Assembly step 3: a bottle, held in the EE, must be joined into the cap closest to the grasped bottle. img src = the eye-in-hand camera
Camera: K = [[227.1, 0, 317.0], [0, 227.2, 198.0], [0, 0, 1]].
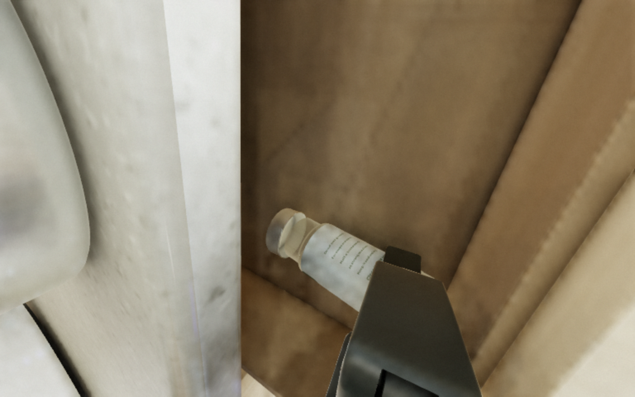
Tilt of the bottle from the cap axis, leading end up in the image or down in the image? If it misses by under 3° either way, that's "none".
up

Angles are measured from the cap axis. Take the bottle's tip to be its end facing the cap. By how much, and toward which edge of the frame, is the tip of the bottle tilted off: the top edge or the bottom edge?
7° toward the top edge

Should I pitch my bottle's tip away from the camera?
No.

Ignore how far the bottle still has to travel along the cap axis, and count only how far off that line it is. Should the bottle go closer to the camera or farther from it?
Closer

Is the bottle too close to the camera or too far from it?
Too far
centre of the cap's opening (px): (293, 235)
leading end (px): (300, 237)
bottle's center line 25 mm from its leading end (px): (323, 251)
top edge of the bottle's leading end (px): (310, 218)
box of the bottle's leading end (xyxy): [284, 217, 313, 256]
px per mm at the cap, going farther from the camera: 0.5
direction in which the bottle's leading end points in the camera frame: [-0.77, -0.35, 0.53]
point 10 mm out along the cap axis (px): (303, 239)
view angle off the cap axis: 63°
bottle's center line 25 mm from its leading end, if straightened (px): (326, 248)
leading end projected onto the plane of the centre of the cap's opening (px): (296, 235)
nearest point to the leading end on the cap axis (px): (297, 236)
